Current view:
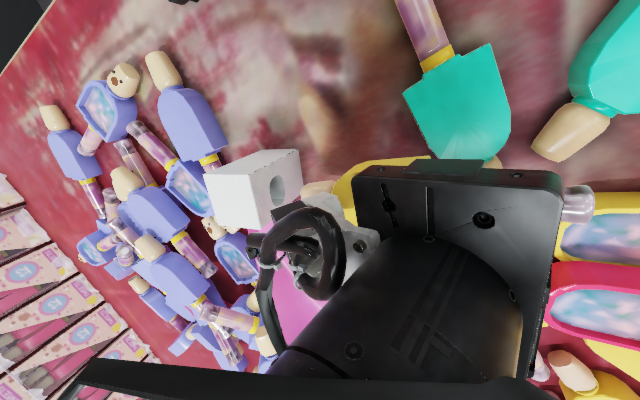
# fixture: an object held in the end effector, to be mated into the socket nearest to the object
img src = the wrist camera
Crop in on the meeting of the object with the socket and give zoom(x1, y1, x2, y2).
zoom(250, 130, 390, 270)
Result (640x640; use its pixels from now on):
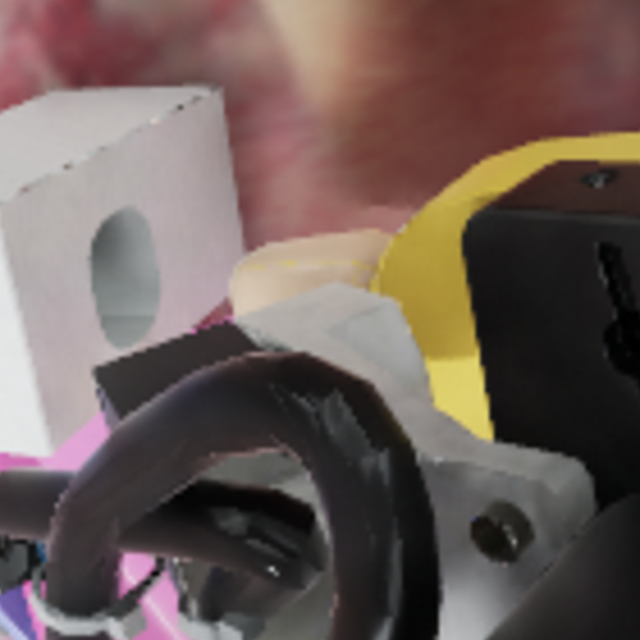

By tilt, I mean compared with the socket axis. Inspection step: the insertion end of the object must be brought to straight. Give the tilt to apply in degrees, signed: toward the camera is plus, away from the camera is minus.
12°

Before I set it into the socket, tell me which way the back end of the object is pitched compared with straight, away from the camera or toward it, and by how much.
Toward the camera by 12°

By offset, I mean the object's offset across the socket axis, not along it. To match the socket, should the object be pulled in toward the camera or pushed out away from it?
Pulled in

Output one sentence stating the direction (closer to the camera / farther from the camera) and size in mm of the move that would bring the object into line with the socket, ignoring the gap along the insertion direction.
Move it 17.5 mm closer to the camera.

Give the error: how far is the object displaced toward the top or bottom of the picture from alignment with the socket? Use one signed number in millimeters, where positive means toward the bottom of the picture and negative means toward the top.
+2.8 mm
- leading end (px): [253, 296]
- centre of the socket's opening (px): [126, 278]
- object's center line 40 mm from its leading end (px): [419, 302]
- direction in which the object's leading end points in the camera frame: [-0.83, -0.04, 0.56]
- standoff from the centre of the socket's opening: 20.3 mm
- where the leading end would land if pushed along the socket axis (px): [169, 293]
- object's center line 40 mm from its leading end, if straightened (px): [436, 304]
